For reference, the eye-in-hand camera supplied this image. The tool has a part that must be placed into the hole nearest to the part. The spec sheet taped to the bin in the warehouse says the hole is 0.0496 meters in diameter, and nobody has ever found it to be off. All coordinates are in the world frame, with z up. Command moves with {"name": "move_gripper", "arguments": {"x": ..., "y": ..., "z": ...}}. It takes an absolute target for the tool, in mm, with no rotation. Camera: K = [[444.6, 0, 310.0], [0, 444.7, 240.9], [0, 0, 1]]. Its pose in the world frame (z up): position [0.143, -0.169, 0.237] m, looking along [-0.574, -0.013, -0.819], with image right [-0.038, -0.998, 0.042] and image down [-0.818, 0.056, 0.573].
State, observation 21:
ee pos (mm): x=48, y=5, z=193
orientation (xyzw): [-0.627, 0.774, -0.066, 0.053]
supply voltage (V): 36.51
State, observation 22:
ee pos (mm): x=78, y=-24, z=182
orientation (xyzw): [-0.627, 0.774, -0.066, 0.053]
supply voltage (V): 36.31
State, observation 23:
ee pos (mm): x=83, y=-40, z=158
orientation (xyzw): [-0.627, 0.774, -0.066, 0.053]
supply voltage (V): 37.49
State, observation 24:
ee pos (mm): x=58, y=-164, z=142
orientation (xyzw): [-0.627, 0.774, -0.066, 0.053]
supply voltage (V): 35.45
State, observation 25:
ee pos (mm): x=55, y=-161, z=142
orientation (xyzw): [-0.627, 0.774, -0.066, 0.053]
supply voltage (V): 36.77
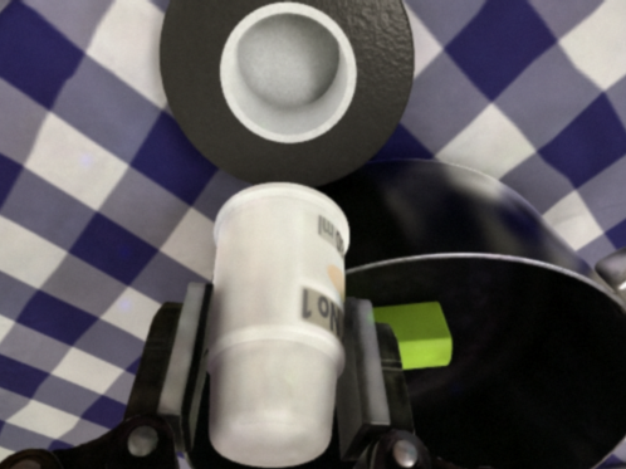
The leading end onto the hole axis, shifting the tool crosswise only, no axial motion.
{"name": "move_gripper", "arguments": {"x": 88, "y": -166, "z": 142}}
